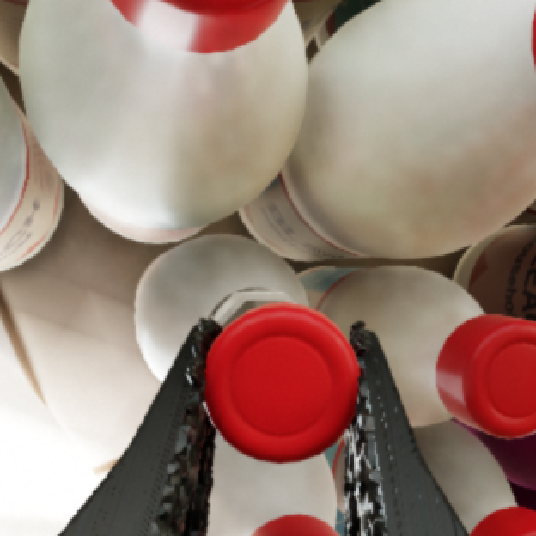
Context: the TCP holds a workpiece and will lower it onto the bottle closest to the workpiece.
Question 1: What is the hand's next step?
Swing the workpiece's back end 14° right, pivoting on its leading end. Shift the workpiece 1.3 mm left and 4.7 mm toward the top of the picture. Then push it straight on.
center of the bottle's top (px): (265, 346)
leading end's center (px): (283, 376)
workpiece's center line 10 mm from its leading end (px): (281, 383)
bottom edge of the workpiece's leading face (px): (283, 448)
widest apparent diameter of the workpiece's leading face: 148 px
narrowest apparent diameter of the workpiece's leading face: 145 px
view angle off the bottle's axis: 13°

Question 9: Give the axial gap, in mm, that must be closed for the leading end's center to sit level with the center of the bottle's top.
Can't tell exactly from nearly end-on: roughly 5 to 19 mm. A side view would settle it.
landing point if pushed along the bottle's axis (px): (271, 367)
